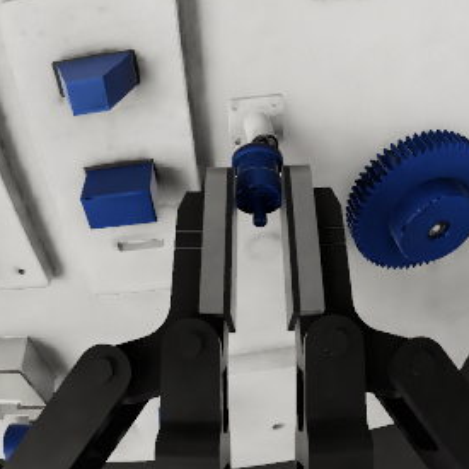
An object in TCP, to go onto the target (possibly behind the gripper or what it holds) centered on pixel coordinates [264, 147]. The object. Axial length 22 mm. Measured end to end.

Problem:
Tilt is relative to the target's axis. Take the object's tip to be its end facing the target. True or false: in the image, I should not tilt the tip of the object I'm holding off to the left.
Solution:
False
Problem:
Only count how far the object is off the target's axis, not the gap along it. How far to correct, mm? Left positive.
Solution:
-3.0 mm
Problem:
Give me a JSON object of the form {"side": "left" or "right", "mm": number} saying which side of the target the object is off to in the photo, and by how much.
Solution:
{"side": "left", "mm": 3.0}
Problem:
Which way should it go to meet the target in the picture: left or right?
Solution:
Right
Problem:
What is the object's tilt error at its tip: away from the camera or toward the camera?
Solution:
The tip is off by 13.3° toward the camera.
